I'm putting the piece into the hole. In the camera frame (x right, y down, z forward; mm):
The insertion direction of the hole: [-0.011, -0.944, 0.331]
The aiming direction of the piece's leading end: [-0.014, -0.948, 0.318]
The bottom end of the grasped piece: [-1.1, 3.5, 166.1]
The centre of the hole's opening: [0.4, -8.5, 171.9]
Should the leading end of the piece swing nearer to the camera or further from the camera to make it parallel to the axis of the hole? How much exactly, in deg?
further, 1 deg

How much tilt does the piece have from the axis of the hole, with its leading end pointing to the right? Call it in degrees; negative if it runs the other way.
0

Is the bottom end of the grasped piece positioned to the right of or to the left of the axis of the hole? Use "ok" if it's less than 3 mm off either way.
ok

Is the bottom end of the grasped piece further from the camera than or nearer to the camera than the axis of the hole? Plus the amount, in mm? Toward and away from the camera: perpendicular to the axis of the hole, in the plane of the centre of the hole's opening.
nearer, 1.5 mm
